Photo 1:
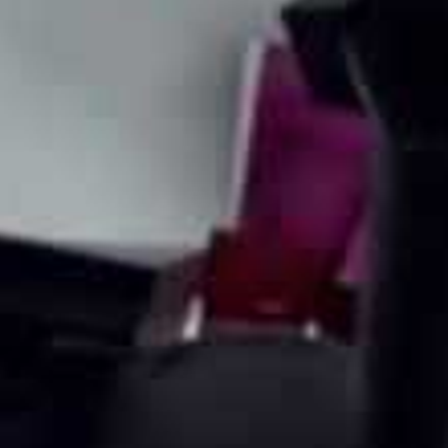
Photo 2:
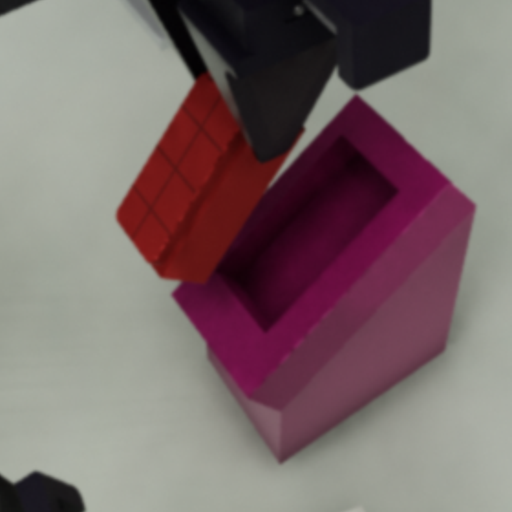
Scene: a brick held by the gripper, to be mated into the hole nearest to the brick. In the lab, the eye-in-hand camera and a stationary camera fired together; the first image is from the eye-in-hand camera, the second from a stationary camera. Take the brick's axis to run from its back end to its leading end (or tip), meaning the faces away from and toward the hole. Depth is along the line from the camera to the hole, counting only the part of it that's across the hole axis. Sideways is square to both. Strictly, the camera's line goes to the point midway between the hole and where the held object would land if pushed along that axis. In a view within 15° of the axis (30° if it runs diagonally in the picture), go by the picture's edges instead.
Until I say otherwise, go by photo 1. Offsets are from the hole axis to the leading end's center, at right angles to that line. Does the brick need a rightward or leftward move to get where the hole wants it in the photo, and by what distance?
Rightward, 15 mm
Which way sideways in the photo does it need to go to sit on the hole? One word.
right
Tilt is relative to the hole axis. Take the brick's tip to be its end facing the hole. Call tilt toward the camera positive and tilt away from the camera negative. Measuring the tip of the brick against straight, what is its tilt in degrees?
+15°
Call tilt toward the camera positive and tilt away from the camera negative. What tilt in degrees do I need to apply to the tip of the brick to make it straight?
-15°
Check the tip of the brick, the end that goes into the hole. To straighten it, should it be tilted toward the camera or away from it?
Away from it
